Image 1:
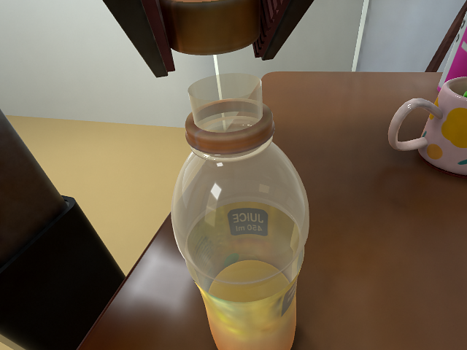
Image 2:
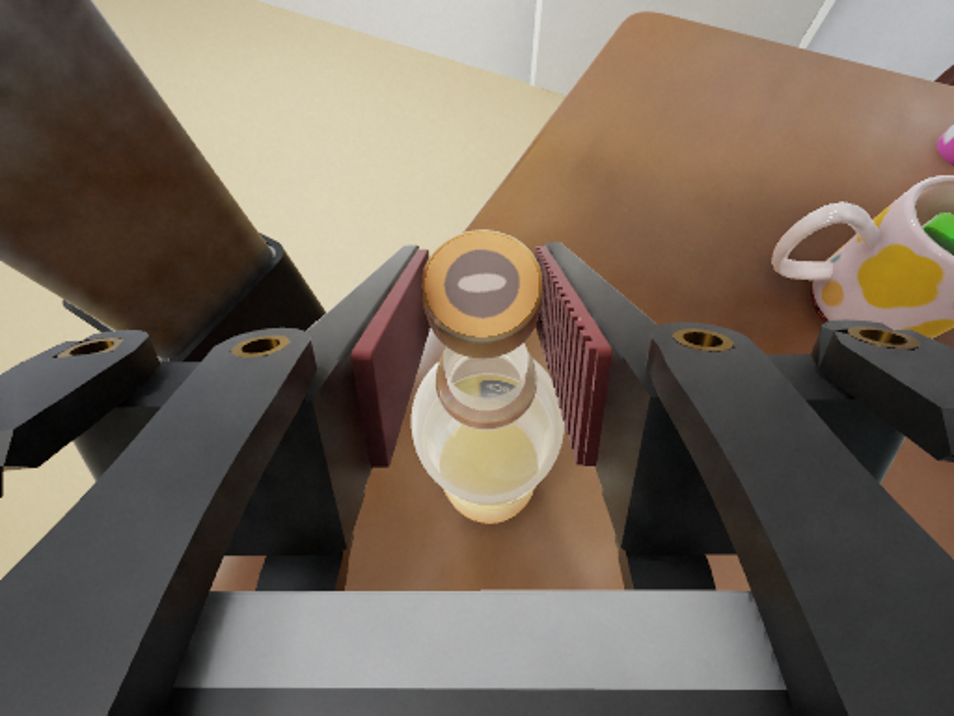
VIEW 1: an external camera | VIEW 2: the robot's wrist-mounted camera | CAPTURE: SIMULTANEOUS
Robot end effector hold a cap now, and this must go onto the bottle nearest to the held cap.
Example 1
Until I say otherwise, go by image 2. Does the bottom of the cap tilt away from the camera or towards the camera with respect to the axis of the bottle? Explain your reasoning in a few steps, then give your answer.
Bottom at (482, 304)
10 mm back along its center line: (482, 289)
If it were straight, that would be at (482, 283)
The difference has a component of 5.2 px towards the camera
At about 3.13 px/mm, that's 5.2 / 3.13 = 1.7 mm
Its tail end leans asin(1.7 / 10) = 10° that way, so its bottom points away from the camera
Answer: Away
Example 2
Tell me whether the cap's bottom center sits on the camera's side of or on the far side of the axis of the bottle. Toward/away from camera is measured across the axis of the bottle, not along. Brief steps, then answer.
Image 2: bottom at (482, 304), bottle at (486, 372)
Image 1: bottom at (213, 35), bottle at (228, 115)
Let g be the gap along the axis, d the offset away from image 2's camera, and s the offset to the right in image 2
s ≈ -0.4 mm
In image 2 it looks 19.5 mm out along the axis: 0.4 g + 0.92 d = 19.5
In image 1 it looks 27.4 mm out along the axis: 0.9 g + 0.42 d + 0.07 s = 27.4
Solving: g = 25.8 mm, d = 10.0 mm
Answer: Far side
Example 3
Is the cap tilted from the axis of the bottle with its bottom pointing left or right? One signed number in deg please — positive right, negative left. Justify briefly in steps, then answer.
Bottom at (482, 304)
10 mm back along its center line: (482, 289)
If it were straight, that would be at (482, 283)
The difference has a component of 0.0 px left
At about 3.8 px/mm, that's 0.0 / 3.8 = 0.0 mm
Its tail end leans asin(0.0 / 10) = 0° that way
Answer: 0
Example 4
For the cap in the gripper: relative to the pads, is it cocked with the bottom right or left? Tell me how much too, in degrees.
0 deg
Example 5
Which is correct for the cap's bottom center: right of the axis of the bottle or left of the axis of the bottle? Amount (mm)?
Left, 0.4 mm
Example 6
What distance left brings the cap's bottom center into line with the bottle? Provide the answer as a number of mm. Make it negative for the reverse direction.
-0.4
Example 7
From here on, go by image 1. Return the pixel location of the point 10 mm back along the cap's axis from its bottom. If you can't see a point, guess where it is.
(209, 1)
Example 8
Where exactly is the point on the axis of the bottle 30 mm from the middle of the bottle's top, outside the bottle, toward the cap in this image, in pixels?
(217, 24)
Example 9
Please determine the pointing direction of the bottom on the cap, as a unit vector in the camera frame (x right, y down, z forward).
[0.06, 0.67, 0.74]
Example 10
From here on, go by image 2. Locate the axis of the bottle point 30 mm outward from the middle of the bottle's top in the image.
(485, 327)
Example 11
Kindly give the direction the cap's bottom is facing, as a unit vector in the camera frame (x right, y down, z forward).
[0.03, 0.28, 0.96]
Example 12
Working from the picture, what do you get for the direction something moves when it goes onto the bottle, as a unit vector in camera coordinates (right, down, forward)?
[0.03, 0.44, 0.90]
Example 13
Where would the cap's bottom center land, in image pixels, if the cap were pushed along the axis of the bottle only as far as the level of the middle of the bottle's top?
(484, 345)
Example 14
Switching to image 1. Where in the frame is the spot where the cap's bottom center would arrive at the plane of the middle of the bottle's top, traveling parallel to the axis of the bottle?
(222, 105)
